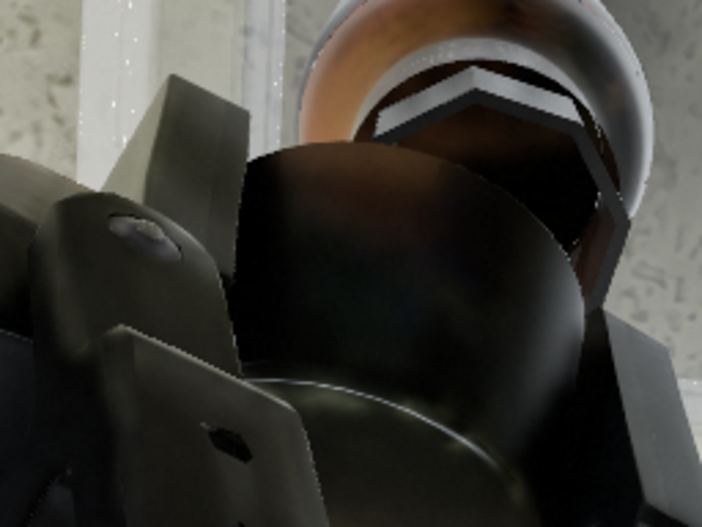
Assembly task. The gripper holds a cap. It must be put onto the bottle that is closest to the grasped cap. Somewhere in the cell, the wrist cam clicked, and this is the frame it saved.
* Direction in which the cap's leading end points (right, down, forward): [0.23, -0.64, 0.73]
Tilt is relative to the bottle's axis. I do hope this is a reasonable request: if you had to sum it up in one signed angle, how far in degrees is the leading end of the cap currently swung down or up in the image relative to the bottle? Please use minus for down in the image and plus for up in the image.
+33°
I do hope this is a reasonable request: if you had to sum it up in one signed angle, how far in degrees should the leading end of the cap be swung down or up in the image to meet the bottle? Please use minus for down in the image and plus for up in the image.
-33°
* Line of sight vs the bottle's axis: 10°
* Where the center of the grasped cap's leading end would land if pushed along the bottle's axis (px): [390, 218]
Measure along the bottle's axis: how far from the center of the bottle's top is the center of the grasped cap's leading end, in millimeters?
Can't tell exactly from nearly end-on: probably 32 to 55 mm. A look from the side would settle it.
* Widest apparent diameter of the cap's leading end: 414 px
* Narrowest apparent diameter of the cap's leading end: 286 px
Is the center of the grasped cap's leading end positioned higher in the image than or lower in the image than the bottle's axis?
Higher
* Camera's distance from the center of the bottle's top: 22.5 cm
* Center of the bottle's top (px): [484, 233]
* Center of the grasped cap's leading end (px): [379, 294]
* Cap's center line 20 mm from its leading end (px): [326, 480]
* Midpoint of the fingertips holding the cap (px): [358, 304]
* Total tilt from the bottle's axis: 35°
